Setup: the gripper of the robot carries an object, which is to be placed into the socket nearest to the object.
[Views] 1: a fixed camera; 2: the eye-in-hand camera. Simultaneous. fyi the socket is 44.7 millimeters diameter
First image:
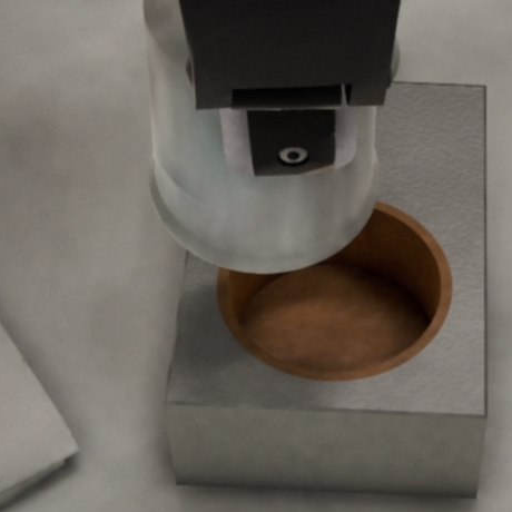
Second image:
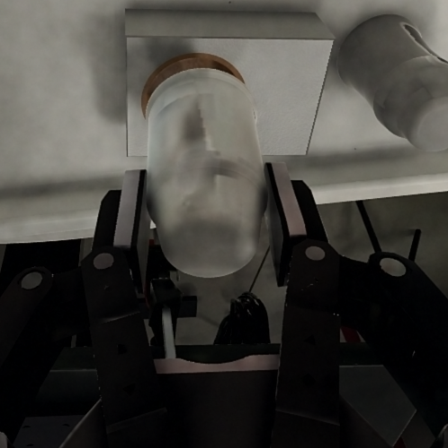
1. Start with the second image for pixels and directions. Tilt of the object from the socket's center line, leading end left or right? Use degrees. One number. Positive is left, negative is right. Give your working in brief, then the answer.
Leading end at (201, 115)
50 mm back along its center line: (207, 202)
If it were straight, that would be at (219, 198)
The difference has a component of 13.4 px left
At about 3.12 px/mm, that's 13.4 / 3.12 = 4.3 mm
Its tail end leans asin(4.3 / 50) = 5° that way, so its leading end points right
So: -5
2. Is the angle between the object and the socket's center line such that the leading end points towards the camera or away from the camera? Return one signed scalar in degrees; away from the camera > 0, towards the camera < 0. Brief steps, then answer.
Leading end at (201, 115)
50 mm back along its center line: (207, 202)
If it were straight, that would be at (219, 198)
The difference has a component of 1.5 px away from the camera
At about 2.31 px/mm, that's 1.5 / 2.31 = 0.6 mm
Its tail end leans asin(0.6 / 50) = 1° that way, so its leading end points towards the camera
So: -1
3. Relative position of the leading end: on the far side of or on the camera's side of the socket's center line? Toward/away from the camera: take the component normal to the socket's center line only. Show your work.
The second image: leading end at (201, 115), socket at (194, 101)
The first image: leading end at (264, 180), socket at (334, 283)
Let g be the gap along the axis, d the offset away from the second image's camera, and s the offset to the right in the second image
s ≈ 1.5 mm
In the second image it looks 6.1 mm out along the axis: 0.52 g + 0.86 d - 0.01 s = 6.1
In the first image it looks -13.4 mm across the axis (right is positive): 0.98 d - 0.2 s = -13.4
Solving: g = 33.9 mm, d = -13.4 mm
So: camera's side
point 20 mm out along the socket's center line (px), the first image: (334, 222)
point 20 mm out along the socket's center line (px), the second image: (199, 125)
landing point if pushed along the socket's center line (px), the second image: (191, 76)
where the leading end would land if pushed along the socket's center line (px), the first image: (270, 288)
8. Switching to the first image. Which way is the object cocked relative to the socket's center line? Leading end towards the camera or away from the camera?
away
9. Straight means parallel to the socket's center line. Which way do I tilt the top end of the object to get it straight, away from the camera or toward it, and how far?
Away from the camera, 5 degrees
